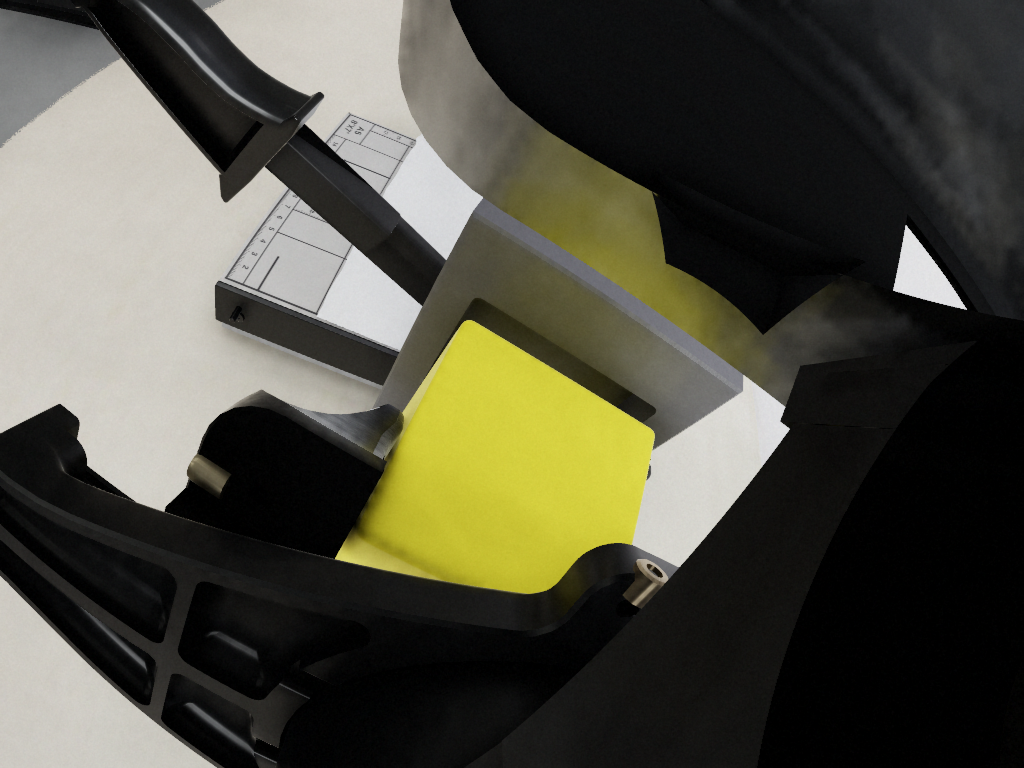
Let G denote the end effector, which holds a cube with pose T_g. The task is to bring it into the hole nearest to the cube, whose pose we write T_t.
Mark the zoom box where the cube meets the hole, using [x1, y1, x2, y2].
[210, 130, 730, 650]
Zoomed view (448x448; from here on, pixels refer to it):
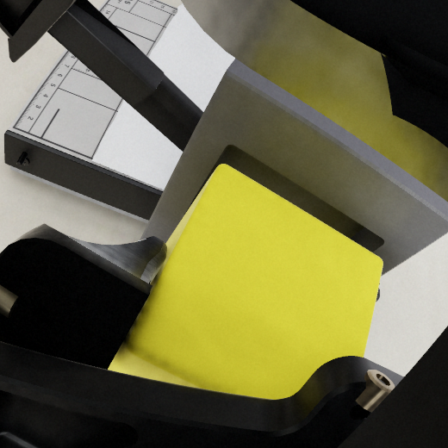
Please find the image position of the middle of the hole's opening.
(268, 237)
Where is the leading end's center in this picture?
(264, 249)
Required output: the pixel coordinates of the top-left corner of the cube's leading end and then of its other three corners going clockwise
(222, 158), (386, 258), (293, 311), (166, 241)
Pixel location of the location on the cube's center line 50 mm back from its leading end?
(214, 380)
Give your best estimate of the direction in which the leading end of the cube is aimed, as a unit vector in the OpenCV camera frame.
[0.31, -0.75, 0.58]
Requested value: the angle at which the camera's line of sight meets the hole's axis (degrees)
53°
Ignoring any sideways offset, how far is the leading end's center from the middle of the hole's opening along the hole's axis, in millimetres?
8.2 mm
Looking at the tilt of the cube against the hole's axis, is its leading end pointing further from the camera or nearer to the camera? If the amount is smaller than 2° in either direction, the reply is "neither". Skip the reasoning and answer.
nearer
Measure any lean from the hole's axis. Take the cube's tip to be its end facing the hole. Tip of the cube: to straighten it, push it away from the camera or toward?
Away
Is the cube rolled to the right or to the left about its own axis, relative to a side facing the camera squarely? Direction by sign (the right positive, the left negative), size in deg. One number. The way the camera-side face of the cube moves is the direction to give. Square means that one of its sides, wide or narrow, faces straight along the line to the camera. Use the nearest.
+16
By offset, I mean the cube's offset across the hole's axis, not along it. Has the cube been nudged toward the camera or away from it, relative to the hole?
Toward it
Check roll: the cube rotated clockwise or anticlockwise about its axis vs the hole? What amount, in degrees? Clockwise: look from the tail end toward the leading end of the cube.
clockwise, 1°
